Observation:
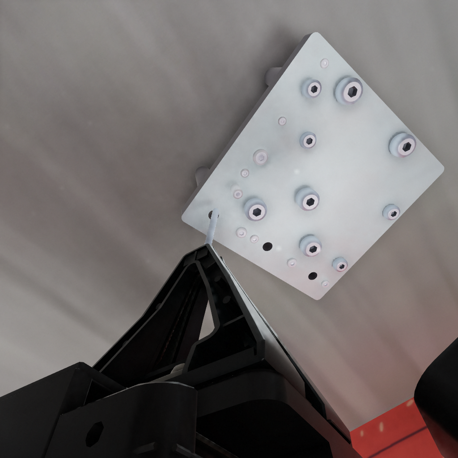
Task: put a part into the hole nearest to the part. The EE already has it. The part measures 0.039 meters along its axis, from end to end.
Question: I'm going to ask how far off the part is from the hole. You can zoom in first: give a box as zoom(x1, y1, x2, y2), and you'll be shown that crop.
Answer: zoom(170, 160, 270, 260)
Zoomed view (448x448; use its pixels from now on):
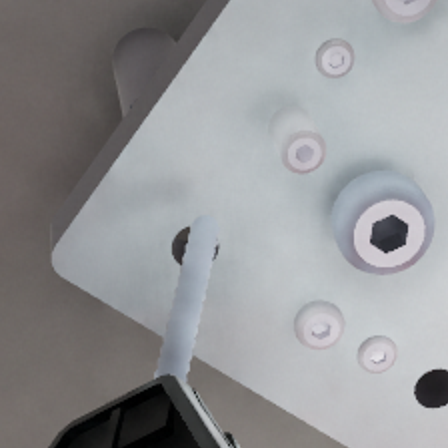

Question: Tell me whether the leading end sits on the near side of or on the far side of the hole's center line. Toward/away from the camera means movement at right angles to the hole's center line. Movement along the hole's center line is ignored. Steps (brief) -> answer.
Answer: Leading end at (206, 225), hole at (195, 247)
Gap along the axis ≈ 8.3 mm
Pushed straight in, it lands at (198, 198)
Its miss has a component of 46.3 px to the near side
Scale that way ≈ 7.45 px/mm
Offset = 46.3 / 7.45 = 6.2 mm
Answer: Near side

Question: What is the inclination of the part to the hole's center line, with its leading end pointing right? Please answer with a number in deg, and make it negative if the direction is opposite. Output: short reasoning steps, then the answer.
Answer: Leading end at (206, 225)
20 mm back along its center line: (178, 341)
If it were straight, that would be at (229, 300)
The difference has a component of 60.2 px left
At about 9.46 px/mm, that's 60.2 / 9.46 = 6.4 mm
Its rear end leans asin(6.4 / 20) = 19° that way, so its leading end points right
Answer: 19

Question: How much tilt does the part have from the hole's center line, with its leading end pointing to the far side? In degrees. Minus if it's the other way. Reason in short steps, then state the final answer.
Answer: Leading end at (206, 225)
20 mm back along its center line: (178, 341)
If it were straight, that would be at (229, 300)
The difference has a component of 32.3 px to the far side
At about 8.39 px/mm, that's 32.3 / 8.39 = 3.8 mm
Its rear end leans asin(3.8 / 20) = 11° that way, so its leading end points to the near side
Answer: -11

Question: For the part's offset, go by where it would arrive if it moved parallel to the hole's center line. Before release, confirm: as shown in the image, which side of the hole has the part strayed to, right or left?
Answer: Right

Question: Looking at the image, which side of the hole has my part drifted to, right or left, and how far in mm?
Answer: Right, 2.0 mm
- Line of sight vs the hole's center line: 25°
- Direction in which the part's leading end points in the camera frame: [0.12, -0.67, 0.74]
